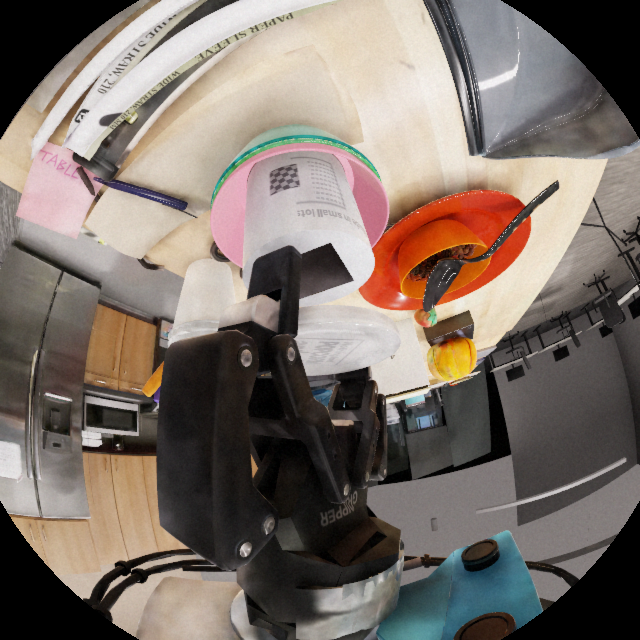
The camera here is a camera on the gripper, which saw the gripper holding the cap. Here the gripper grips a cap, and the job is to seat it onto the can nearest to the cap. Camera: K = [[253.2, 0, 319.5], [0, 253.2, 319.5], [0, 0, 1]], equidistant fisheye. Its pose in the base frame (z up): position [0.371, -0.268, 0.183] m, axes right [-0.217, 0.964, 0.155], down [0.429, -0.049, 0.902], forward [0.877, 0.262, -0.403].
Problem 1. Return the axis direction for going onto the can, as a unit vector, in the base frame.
[0.00, 0.00, -1.00]
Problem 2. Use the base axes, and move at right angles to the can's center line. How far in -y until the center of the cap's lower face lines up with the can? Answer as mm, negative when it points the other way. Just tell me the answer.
-0.2
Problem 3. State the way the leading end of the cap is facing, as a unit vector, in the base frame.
[0.01, 0.09, -1.00]
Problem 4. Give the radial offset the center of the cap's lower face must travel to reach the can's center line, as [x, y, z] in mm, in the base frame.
[-1.3, 0.2, 0.0]
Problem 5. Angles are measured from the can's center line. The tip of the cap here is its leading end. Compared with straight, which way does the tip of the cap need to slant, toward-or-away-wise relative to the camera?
Toward the camera
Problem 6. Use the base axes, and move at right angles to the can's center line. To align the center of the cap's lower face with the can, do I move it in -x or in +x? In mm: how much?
-x, 1.3 mm
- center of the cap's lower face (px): [319, 342]
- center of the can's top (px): [309, 276]
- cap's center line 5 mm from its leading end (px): [320, 352]
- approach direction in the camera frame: [-0.16, -0.90, 0.40]
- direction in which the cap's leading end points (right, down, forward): [-0.07, -0.90, 0.43]
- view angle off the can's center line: 56.2°
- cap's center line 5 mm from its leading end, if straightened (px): [321, 352]
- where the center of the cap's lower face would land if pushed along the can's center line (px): [308, 278]
